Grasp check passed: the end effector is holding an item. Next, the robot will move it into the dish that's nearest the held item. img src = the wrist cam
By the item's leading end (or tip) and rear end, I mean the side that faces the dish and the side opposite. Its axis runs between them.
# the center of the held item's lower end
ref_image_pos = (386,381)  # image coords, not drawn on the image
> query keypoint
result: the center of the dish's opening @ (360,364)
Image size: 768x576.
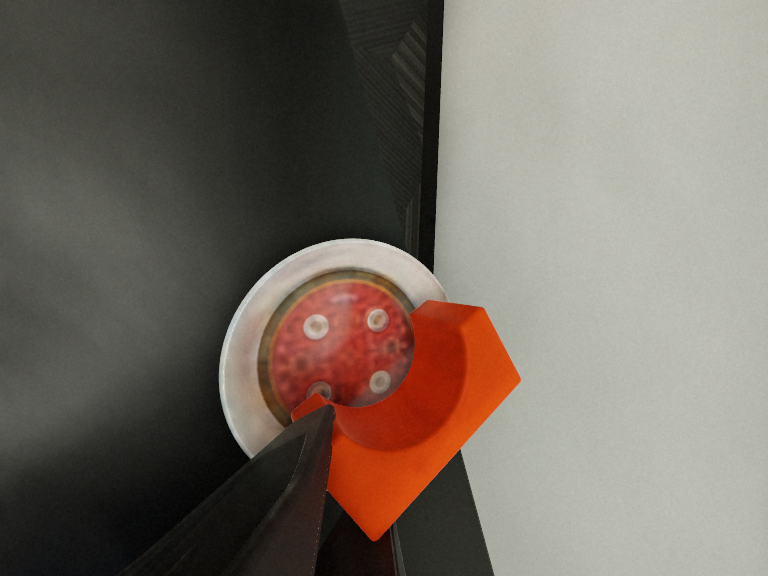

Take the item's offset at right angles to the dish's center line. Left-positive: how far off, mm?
-9 mm

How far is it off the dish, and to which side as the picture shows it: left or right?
9 mm to the right

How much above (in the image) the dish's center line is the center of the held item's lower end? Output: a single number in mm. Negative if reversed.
-6

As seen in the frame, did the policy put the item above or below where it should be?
Below

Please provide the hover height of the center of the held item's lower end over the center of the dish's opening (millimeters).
3 mm

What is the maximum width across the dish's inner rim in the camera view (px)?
250 px

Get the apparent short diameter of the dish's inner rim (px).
218 px

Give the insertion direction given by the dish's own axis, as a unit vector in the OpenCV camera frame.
[-0.43, -0.03, 0.90]

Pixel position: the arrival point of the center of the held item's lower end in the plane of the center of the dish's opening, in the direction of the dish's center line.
(382,379)

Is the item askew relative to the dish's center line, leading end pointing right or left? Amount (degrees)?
right, 1 deg

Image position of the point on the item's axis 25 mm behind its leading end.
(424,410)
